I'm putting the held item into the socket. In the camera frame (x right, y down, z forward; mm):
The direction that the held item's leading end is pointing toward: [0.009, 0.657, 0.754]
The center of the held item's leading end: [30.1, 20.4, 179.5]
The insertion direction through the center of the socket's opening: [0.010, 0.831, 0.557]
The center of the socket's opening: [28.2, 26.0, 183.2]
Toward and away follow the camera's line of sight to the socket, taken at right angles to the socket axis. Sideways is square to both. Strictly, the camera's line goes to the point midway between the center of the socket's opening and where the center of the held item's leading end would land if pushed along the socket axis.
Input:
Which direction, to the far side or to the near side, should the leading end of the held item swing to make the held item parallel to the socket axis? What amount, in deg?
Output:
near side, 15°

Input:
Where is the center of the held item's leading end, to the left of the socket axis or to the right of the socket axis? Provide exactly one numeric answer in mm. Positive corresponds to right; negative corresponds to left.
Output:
1.9

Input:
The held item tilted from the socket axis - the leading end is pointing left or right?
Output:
left

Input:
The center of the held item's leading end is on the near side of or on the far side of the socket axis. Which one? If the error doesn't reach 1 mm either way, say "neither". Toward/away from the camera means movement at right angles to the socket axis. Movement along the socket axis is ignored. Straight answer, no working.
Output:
neither
